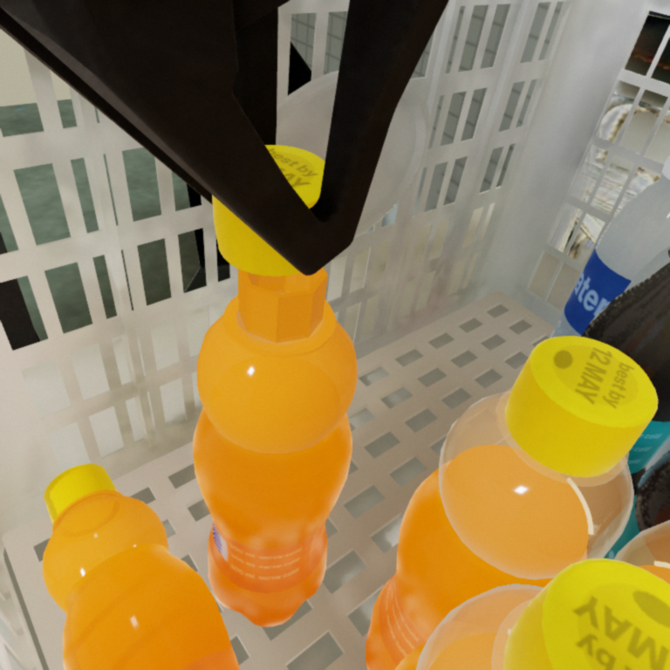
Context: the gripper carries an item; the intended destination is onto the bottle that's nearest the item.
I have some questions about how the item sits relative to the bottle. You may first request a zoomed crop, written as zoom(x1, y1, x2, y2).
zoom(190, 160, 390, 360)
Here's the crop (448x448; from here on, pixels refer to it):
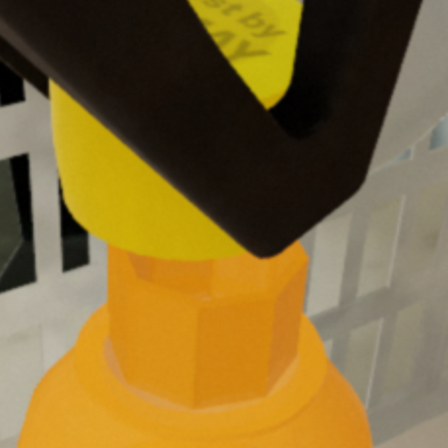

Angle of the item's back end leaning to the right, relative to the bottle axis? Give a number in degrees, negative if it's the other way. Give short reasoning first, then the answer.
Leading end at (190, 183)
10 mm back along its center line: (188, 102)
If it were straight, that would be at (193, 101)
The difference has a component of 4.7 px to the left
At about 9.7 px/mm, that's 4.7 / 9.7 = 0.5 mm
Its back end leans asin(0.5 / 10) = 3° that way, so its leading end points to the right
So: -3

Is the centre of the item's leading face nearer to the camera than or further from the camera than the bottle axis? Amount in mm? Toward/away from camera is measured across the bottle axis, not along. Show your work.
Leading end at (190, 183), bottle at (208, 247)
Gap along the axis ≈ 9.1 mm
Pushed straight on, it lands at (187, 251)
Its miss has a component of 5.2 px nearer to the camera
Scale that way ≈ 5.03 px/mm
Offset = 5.2 / 5.03 = 1.0 mm
So: 1.0 mm nearer

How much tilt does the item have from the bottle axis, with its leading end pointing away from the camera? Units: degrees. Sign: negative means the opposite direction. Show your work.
If it were straight, the item would be seen about 58° from end-on
It's seen about 56° from end-on
Its back end leans 58 - 56 = 2° nearer to the camera, so its leading end points further from the camera
So: +2

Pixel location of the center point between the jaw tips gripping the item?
(215, 154)

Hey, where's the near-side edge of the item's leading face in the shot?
(186, 261)

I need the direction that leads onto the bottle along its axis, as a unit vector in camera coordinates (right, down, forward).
[-0.11, 0.74, 0.66]

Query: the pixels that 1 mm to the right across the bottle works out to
8.7

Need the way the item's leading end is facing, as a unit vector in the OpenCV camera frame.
[-0.06, 0.72, 0.69]

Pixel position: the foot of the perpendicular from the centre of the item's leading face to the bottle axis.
(212, 179)
